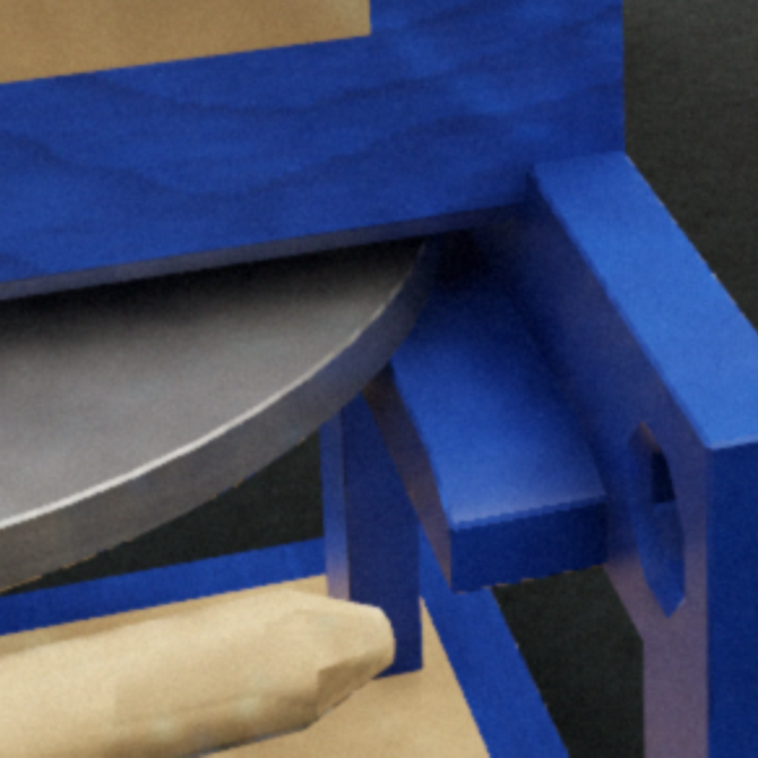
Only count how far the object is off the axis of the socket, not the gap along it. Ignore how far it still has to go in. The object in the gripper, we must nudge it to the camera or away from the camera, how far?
Away from the camera, 1.9 mm.

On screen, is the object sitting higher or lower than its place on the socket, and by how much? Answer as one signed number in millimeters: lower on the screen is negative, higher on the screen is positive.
-3.9 mm

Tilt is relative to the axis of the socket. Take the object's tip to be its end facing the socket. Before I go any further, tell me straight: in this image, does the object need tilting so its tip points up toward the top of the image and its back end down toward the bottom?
No

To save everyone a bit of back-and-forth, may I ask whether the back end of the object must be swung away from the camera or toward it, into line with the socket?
Away

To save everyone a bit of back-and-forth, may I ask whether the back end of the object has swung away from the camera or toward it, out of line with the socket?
Toward
